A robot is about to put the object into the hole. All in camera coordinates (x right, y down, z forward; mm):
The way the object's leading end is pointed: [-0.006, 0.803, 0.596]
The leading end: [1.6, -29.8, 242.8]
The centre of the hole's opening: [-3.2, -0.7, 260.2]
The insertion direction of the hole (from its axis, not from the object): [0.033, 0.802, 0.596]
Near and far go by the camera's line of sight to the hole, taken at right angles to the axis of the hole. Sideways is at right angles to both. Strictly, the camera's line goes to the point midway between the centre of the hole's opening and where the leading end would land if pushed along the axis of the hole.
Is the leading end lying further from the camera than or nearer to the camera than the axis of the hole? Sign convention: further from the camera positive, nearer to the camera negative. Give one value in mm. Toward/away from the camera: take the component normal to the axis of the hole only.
3
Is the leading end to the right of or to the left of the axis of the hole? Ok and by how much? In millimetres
6 mm right
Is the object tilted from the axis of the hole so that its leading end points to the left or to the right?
left
